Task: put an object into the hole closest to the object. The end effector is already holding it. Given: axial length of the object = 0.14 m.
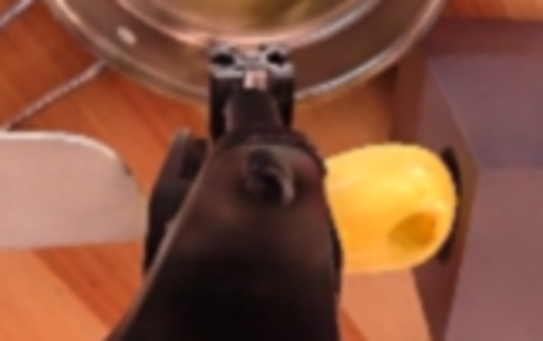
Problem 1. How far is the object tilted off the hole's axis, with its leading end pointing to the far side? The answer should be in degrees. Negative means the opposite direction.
-2
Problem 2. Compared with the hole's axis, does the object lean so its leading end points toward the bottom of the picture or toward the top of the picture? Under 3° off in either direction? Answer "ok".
ok
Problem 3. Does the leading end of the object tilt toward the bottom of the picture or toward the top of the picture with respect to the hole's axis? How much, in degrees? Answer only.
1° down
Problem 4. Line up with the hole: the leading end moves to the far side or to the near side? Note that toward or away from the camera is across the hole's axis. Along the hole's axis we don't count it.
far side
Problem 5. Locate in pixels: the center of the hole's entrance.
[444, 205]
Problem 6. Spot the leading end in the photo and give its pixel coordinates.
[453, 205]
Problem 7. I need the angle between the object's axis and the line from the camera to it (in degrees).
74
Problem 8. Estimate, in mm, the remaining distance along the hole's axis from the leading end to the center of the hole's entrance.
1.4 mm
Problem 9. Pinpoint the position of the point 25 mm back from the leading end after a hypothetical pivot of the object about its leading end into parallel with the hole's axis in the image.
[333, 209]
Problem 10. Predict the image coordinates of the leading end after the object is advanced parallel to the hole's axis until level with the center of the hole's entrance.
[460, 205]
